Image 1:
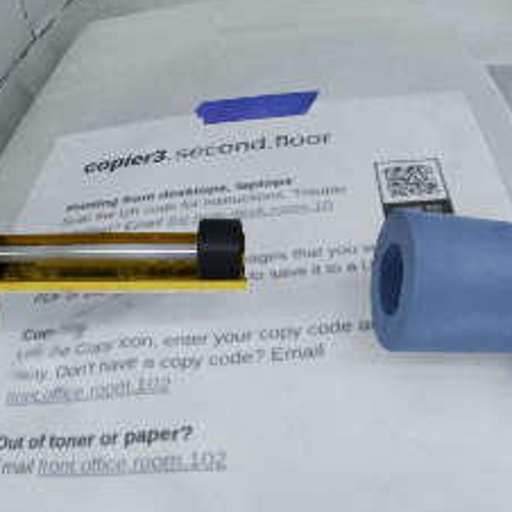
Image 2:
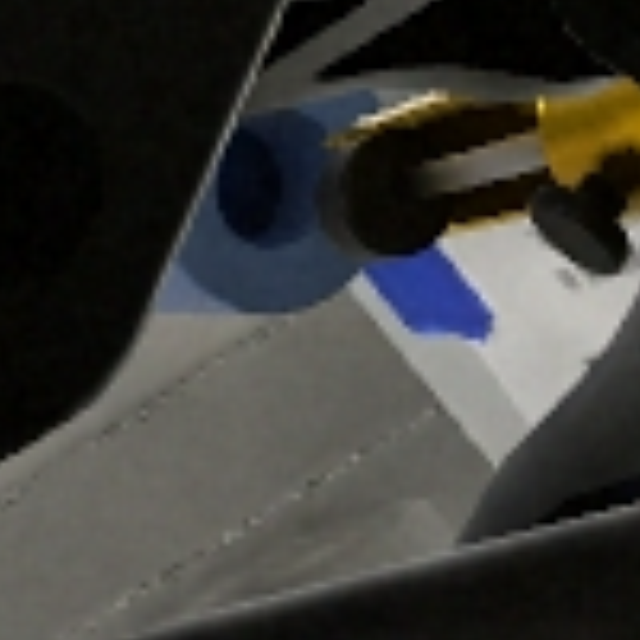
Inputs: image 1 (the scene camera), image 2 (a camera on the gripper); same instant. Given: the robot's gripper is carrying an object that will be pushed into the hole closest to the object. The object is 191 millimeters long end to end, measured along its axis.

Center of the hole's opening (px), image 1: [390, 279]
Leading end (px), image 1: [246, 255]
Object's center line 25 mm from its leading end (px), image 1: [142, 255]
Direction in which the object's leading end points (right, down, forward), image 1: [0.96, 0.00, 0.29]
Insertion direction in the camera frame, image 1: [0.95, 0.05, 0.31]
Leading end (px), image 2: [374, 191]
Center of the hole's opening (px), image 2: [280, 176]
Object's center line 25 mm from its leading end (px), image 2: [451, 169]
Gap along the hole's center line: 36 mm
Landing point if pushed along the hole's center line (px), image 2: [285, 203]
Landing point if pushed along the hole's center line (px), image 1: [390, 265]

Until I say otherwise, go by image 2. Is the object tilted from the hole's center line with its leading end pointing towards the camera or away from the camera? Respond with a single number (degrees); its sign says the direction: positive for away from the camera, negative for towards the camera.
-1.3

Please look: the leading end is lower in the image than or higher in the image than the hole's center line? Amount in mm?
4 mm lower

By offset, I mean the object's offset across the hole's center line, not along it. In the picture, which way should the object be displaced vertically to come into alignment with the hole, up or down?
Up

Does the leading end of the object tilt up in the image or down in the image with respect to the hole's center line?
Down

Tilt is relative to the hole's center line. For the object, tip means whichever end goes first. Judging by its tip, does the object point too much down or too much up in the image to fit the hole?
down

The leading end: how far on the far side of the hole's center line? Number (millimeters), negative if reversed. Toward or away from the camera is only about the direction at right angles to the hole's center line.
0
